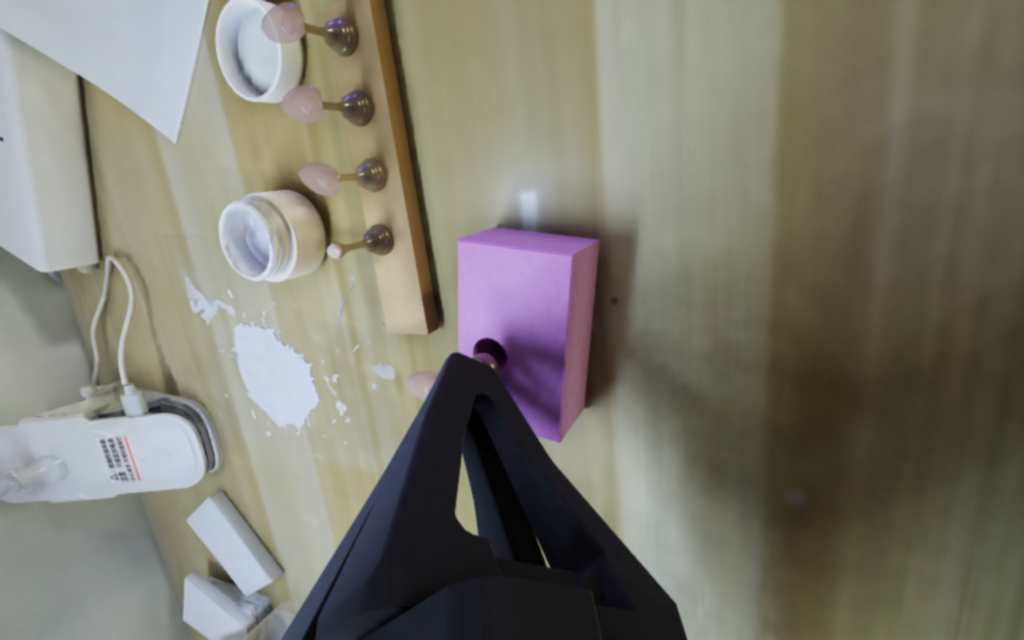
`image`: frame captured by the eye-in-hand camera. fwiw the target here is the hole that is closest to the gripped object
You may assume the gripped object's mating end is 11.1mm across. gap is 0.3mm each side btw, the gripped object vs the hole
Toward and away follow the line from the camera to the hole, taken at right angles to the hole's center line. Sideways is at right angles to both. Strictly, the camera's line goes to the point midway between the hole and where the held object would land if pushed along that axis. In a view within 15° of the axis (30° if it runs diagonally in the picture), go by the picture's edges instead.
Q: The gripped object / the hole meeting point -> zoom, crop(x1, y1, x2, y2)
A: crop(420, 300, 560, 440)
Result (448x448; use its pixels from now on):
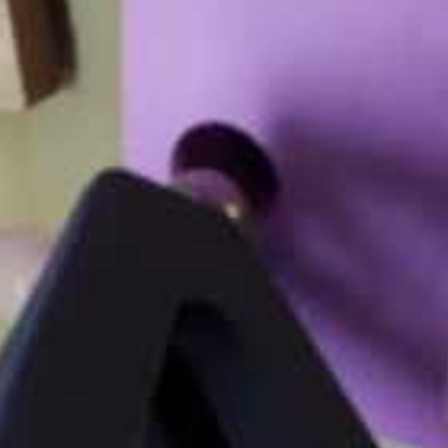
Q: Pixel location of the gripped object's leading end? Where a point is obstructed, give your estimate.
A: (210, 226)
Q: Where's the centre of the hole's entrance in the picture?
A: (223, 179)
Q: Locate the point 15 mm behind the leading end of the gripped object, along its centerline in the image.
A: (105, 257)
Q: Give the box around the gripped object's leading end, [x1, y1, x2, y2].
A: [165, 169, 257, 283]
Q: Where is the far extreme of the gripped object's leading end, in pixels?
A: (174, 253)
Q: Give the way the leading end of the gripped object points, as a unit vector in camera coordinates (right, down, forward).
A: [0.58, -0.10, 0.81]
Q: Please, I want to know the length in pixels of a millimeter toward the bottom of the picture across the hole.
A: 10.4
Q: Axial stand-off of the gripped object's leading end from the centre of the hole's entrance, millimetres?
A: 2.8 mm
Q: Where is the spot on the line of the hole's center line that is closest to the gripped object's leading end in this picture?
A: (209, 190)
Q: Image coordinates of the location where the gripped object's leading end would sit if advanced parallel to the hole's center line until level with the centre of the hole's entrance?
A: (224, 215)
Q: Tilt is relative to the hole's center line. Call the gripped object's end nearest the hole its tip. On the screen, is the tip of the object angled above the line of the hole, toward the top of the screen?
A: No
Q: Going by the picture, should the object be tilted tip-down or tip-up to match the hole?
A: tip-up
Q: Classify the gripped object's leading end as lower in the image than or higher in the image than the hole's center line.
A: lower
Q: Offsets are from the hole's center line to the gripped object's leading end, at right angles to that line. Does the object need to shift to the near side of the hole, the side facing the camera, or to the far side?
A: near
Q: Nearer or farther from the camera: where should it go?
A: nearer
